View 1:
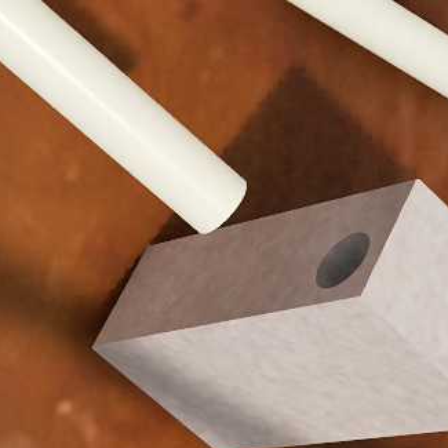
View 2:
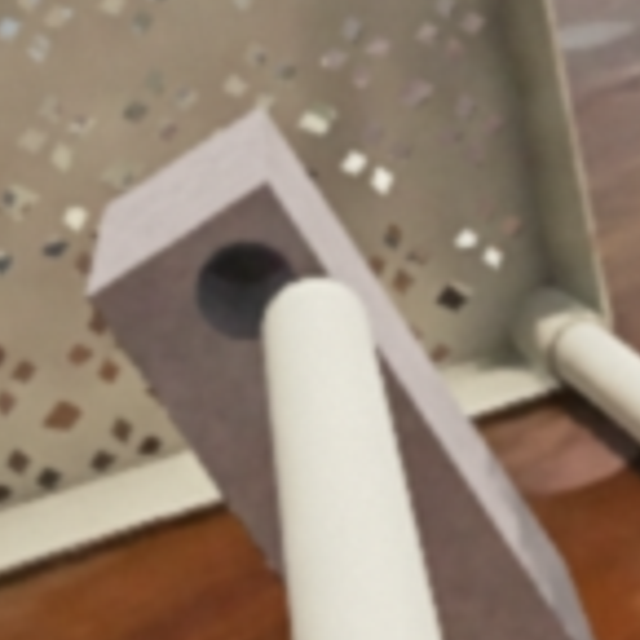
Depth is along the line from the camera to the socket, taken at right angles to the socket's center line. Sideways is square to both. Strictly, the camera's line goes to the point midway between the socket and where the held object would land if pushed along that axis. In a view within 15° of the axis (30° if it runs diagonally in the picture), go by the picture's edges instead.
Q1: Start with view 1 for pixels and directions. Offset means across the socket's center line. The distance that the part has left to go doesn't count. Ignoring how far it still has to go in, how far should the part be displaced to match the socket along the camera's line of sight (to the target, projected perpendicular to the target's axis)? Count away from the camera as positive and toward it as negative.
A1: +6.0 mm
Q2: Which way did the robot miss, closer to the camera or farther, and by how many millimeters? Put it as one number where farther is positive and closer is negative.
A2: -6.0 mm
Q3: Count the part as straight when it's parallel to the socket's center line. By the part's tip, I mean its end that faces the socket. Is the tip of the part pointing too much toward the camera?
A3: Yes
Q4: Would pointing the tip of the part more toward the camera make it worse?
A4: Yes
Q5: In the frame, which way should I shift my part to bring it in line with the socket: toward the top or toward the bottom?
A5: top
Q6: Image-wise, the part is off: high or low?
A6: Low
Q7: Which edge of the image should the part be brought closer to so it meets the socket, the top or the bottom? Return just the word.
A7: top
